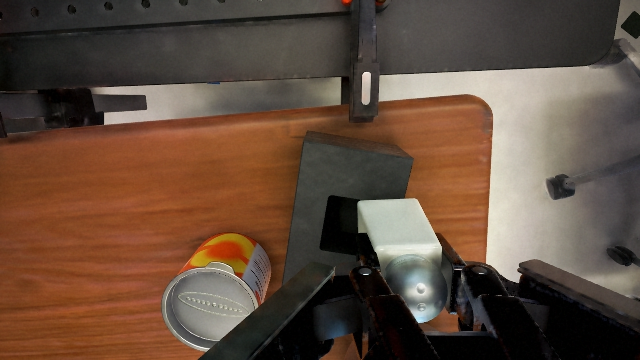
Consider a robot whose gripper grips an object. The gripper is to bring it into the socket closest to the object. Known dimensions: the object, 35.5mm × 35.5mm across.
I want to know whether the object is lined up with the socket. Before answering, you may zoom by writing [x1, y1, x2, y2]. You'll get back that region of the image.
[270, 130, 500, 360]
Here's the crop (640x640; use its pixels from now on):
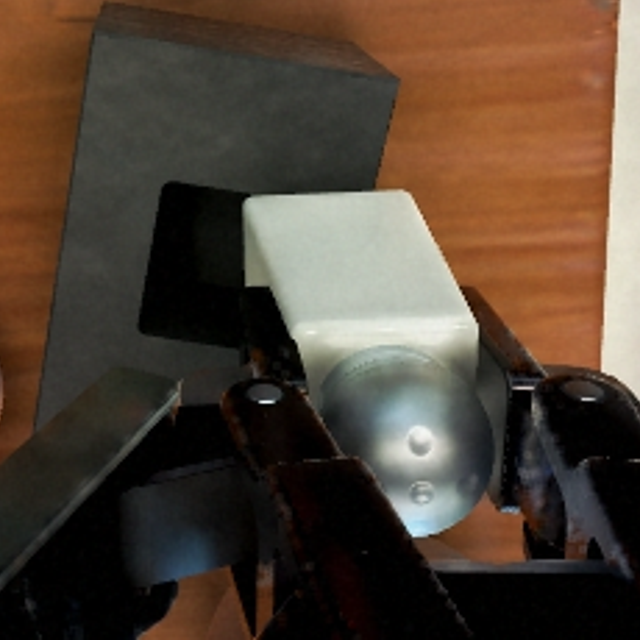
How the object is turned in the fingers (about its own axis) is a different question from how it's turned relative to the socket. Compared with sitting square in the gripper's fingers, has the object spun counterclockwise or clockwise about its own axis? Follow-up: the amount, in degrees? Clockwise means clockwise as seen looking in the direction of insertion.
counterclockwise, 2°
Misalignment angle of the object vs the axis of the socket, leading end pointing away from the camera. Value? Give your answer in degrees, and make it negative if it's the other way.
1
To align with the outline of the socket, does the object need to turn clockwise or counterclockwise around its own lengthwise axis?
clockwise
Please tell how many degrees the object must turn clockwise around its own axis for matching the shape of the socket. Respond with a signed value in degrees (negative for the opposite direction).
12
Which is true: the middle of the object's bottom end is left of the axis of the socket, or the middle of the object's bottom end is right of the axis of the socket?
right
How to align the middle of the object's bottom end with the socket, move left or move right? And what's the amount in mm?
left, 20.0 mm
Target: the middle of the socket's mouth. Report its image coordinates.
[231, 271]
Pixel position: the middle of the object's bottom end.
[326, 269]
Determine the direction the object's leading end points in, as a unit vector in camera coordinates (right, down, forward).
[0.03, -0.25, 0.97]
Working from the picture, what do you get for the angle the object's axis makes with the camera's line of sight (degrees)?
24°
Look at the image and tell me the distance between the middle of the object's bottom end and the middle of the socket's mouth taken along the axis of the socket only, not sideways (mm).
9.1 mm
